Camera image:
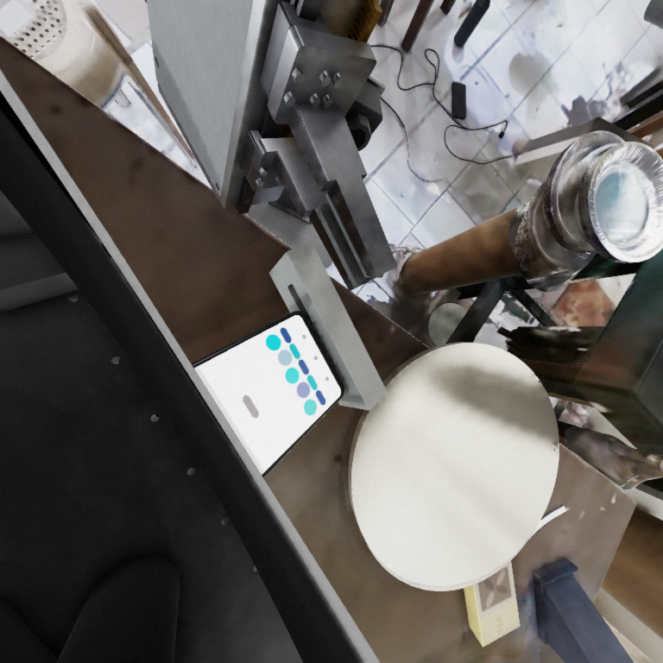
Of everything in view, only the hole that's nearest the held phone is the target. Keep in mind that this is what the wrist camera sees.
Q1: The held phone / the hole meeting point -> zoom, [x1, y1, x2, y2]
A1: [220, 240, 430, 450]
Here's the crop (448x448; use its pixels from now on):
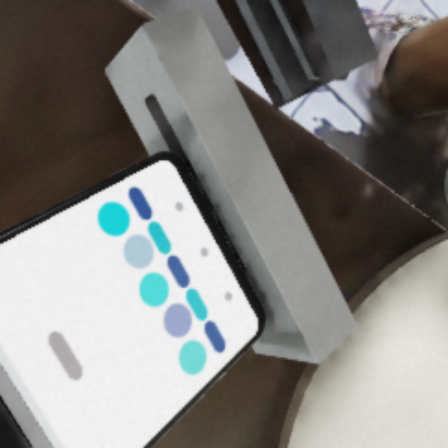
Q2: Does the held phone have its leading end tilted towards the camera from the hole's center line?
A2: No
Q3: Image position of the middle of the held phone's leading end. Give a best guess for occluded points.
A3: (220, 237)
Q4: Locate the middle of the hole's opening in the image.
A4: (197, 189)
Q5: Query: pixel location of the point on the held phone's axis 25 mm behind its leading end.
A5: (173, 272)
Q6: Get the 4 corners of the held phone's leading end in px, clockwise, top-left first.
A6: (170, 159), (182, 153), (269, 315), (255, 316)
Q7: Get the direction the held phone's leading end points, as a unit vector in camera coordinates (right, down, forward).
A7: [0.62, -0.43, 0.66]
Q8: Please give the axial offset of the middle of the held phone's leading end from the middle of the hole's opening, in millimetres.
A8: 4
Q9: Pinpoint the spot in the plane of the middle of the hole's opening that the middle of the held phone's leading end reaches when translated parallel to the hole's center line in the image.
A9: (227, 233)
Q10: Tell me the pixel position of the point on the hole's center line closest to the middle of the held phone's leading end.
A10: (190, 193)
